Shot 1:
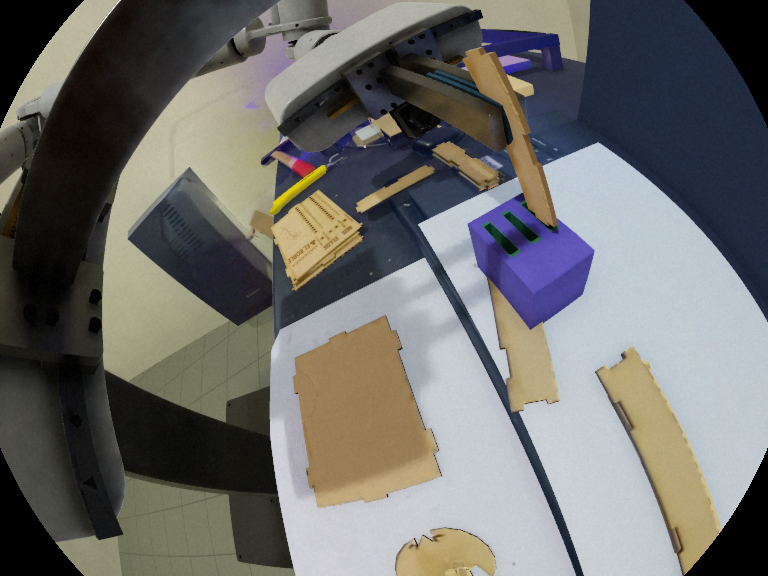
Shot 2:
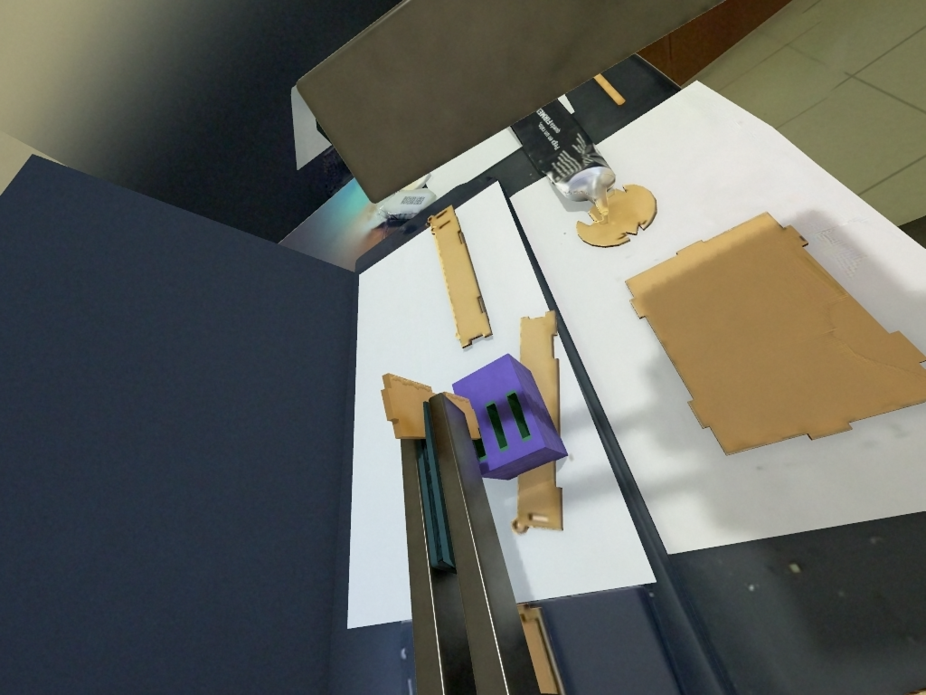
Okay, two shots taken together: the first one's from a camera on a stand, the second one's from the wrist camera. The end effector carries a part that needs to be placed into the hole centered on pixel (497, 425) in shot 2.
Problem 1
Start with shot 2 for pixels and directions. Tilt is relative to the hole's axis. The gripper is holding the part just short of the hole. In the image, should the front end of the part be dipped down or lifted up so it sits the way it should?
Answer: down
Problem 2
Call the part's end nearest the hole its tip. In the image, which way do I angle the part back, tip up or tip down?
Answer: Tip down
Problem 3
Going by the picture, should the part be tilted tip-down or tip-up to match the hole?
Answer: tip-down
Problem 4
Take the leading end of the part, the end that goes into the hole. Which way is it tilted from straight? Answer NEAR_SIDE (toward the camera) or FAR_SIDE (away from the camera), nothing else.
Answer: FAR_SIDE
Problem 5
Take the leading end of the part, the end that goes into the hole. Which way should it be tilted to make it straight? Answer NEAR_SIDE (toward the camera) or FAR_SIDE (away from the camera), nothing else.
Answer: NEAR_SIDE
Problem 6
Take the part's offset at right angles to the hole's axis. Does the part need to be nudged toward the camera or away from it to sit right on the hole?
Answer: Toward it
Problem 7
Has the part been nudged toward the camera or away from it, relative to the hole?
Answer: Away from it
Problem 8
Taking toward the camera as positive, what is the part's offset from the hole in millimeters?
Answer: -12.3 mm
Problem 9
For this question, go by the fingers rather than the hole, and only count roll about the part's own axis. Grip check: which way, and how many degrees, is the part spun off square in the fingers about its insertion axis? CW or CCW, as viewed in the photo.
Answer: CW 4°
